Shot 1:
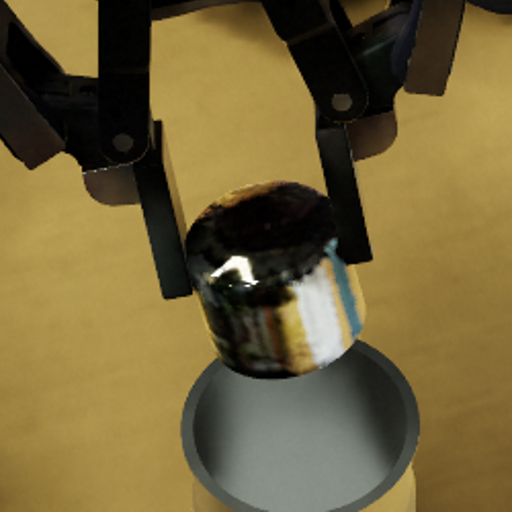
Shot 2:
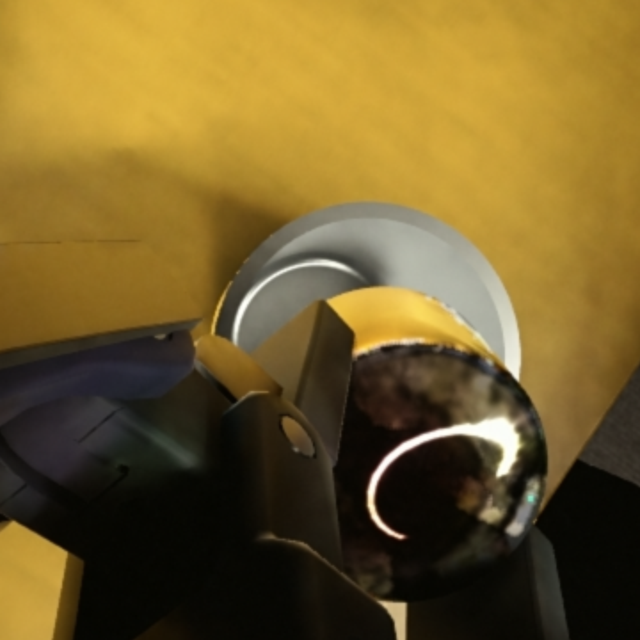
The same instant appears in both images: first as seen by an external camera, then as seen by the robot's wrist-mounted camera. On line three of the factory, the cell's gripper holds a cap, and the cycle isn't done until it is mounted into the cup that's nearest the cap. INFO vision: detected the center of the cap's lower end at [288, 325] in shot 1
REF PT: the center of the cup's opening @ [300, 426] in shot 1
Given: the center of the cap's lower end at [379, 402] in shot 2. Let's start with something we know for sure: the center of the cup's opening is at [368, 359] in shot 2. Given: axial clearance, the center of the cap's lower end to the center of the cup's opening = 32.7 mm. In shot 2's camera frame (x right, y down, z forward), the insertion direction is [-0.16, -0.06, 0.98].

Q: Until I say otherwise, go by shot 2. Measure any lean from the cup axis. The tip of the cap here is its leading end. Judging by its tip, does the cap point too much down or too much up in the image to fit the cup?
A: up
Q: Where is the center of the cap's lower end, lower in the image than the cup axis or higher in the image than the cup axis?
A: Lower
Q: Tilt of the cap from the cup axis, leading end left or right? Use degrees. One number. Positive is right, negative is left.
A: 2
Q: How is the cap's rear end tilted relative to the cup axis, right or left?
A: Left
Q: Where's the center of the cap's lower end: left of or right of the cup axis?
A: Left
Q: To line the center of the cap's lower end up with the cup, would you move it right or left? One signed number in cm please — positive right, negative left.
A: 0.40
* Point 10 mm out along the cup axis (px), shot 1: [298, 402]
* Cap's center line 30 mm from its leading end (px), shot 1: [259, 231]
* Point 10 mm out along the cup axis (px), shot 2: [378, 362]
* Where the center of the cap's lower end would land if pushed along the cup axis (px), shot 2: [347, 386]
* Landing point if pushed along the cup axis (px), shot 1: [293, 405]
